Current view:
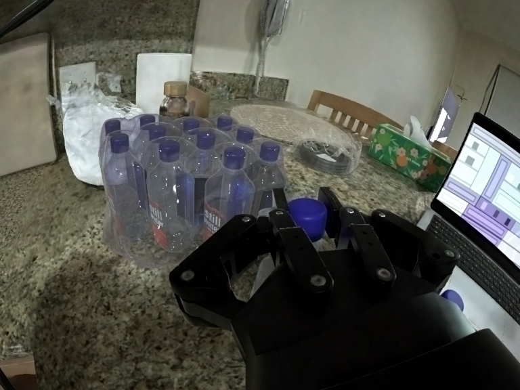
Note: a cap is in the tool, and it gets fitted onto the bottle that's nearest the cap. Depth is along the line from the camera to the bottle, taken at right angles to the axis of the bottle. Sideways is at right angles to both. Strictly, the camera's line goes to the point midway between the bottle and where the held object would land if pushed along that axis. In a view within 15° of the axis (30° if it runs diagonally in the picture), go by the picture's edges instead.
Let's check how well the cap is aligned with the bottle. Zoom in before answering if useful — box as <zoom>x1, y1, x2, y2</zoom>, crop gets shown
<zoom>240, 200, 340, 300</zoom>
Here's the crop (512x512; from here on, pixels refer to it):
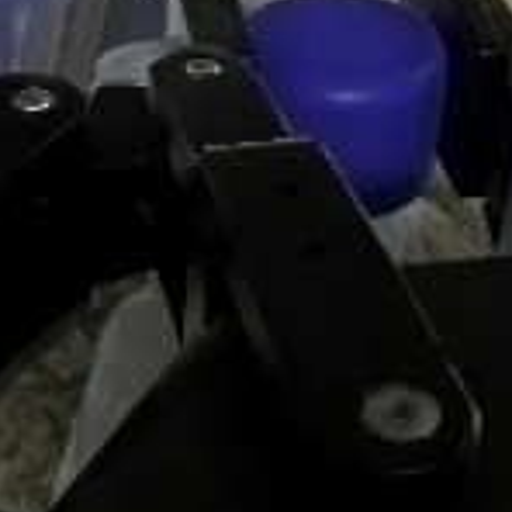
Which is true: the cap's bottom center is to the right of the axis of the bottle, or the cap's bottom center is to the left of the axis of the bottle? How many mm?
8 mm left
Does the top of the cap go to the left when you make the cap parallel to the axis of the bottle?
No
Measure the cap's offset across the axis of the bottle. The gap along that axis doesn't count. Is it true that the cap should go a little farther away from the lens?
Yes
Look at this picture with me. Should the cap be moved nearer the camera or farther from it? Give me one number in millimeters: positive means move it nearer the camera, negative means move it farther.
-8 mm
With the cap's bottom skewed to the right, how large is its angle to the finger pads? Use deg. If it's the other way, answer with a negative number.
2
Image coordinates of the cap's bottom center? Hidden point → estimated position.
(330, 159)
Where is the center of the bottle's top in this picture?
(355, 229)
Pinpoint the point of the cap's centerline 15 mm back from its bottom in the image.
(337, 67)
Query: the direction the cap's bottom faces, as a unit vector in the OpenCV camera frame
[0.04, 0.90, 0.44]
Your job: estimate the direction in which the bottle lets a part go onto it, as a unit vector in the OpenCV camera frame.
[-0.18, 0.81, 0.56]
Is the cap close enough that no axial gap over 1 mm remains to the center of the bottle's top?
No
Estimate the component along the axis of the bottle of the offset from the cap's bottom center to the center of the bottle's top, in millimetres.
18
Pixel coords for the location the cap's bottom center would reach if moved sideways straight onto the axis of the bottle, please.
(393, 147)
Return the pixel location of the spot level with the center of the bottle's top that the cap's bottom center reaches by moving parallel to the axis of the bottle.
(295, 243)
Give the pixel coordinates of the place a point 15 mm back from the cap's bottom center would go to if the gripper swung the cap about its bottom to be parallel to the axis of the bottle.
(364, 78)
